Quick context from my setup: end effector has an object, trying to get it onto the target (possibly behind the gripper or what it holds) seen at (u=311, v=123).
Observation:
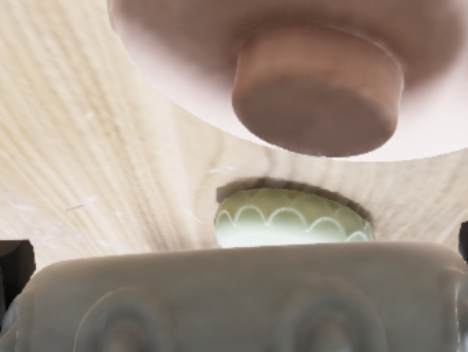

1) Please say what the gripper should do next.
Swing the object's back end 14 deg left and 15 deg towards the camera, pivoting on its leading end. Move the object 6 mm right and 3 mm towards the camera. Then slide it straight on.
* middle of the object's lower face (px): [247, 251]
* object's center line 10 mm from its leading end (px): [250, 332]
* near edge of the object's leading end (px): [257, 244]
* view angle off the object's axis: 89 deg
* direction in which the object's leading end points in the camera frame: [-0.05, -0.92, 0.38]
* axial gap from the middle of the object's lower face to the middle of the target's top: 20 mm
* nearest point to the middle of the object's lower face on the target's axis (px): [290, 254]
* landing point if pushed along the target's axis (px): [272, 125]
